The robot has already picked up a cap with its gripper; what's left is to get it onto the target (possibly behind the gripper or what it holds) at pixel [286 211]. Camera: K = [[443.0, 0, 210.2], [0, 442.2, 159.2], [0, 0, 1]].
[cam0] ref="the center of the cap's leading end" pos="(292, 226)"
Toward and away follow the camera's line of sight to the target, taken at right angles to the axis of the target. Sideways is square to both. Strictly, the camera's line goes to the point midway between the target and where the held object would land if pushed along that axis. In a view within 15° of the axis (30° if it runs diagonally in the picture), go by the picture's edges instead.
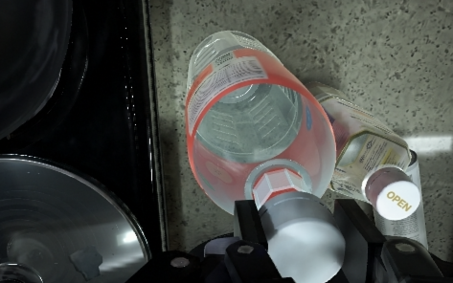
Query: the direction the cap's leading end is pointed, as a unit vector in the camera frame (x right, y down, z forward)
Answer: [-0.04, -0.40, 0.92]

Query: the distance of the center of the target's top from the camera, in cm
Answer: 19.8 cm

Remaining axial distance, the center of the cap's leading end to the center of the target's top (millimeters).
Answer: 21.4 mm

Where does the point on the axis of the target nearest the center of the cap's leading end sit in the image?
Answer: (296, 237)

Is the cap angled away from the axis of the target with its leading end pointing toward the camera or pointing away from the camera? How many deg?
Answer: Toward, 1°

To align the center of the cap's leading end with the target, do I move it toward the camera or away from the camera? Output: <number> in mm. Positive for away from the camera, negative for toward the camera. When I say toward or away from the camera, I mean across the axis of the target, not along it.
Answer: 5.8

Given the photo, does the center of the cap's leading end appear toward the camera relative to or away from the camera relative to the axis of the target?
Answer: Toward
